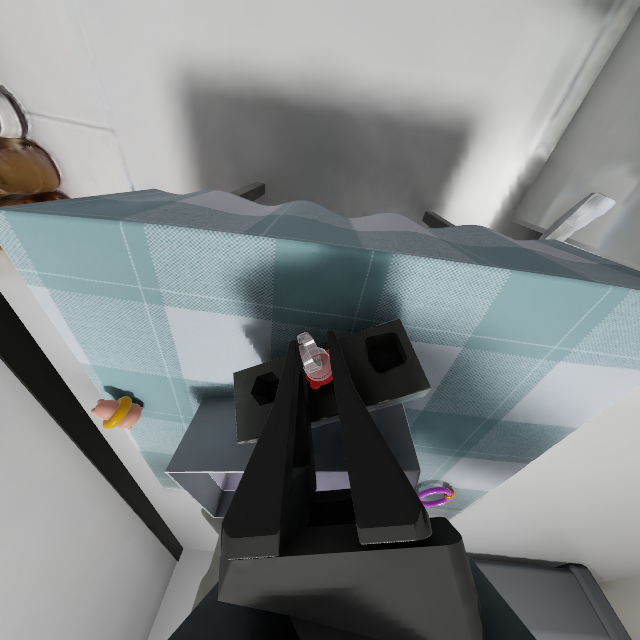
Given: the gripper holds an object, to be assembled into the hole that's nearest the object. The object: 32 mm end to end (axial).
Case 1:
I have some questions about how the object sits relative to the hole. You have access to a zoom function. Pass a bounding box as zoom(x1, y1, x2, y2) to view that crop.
zoom(290, 310, 390, 410)
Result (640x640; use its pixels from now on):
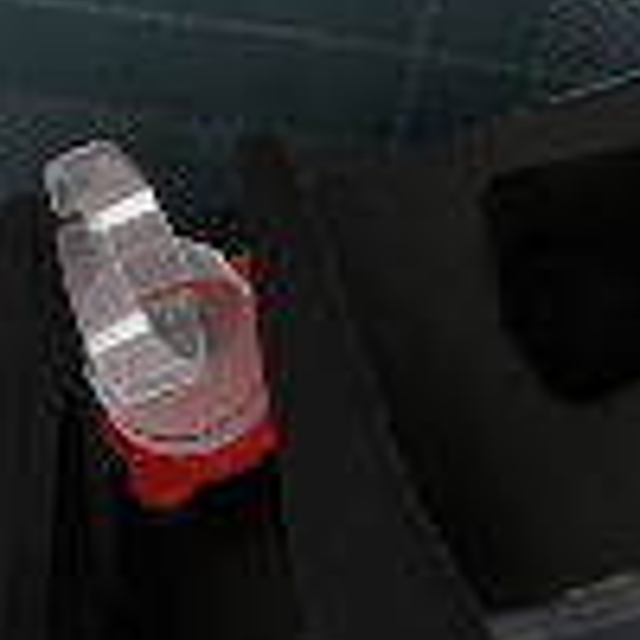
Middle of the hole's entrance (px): (212, 387)
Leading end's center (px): (206, 378)
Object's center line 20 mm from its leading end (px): (131, 280)
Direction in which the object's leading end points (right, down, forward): [0.31, 0.55, 0.78]
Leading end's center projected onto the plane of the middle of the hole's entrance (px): (215, 387)
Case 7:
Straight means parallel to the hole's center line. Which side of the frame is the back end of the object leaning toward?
Left
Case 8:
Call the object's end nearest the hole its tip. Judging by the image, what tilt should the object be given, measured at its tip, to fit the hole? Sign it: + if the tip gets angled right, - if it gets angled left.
-3.1°
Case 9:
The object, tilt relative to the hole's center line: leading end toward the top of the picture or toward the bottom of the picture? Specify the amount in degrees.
9.7° down
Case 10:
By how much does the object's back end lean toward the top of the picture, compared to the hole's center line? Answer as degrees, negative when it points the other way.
9.7
